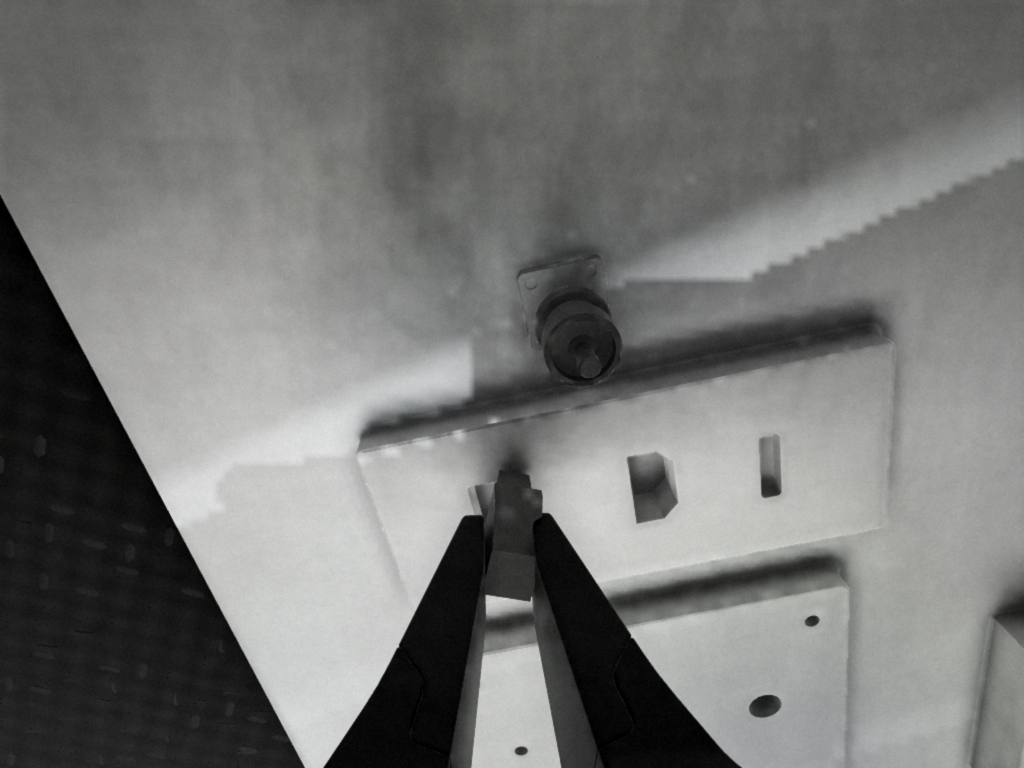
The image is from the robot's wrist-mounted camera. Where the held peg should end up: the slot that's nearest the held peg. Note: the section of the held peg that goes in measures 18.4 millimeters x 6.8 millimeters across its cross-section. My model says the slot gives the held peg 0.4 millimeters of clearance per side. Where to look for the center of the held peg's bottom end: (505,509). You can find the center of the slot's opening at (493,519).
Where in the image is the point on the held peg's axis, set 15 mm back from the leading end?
(508,545)
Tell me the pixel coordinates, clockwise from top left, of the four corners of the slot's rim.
(467,487), (500,480), (517,548), (486,554)
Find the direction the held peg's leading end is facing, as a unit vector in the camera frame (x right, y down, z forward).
[-0.05, -0.30, 0.95]
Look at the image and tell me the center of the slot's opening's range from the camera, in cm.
15.1 cm
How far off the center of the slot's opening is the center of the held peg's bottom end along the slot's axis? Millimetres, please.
2.9 mm
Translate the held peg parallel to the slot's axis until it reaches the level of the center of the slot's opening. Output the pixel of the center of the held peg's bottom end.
(505,501)
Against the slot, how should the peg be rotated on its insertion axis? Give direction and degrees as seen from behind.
Anticlockwise 24°
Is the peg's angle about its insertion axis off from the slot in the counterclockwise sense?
No.
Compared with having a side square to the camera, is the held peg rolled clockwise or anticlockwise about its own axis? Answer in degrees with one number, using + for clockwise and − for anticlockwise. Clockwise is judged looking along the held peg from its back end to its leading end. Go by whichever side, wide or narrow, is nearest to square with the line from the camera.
16
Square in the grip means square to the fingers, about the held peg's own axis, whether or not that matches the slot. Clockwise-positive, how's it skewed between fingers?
+13°
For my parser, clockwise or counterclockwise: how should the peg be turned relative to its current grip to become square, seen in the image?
counterclockwise
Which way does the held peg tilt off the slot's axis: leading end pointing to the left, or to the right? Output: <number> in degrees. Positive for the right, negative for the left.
-1
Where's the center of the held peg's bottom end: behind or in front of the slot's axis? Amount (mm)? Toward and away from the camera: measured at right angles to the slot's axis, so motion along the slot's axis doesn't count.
4.6 mm in front
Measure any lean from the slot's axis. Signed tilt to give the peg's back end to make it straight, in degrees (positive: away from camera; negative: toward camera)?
+8°
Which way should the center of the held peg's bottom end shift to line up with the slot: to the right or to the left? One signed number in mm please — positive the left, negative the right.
3.0
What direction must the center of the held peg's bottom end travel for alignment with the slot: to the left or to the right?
Left
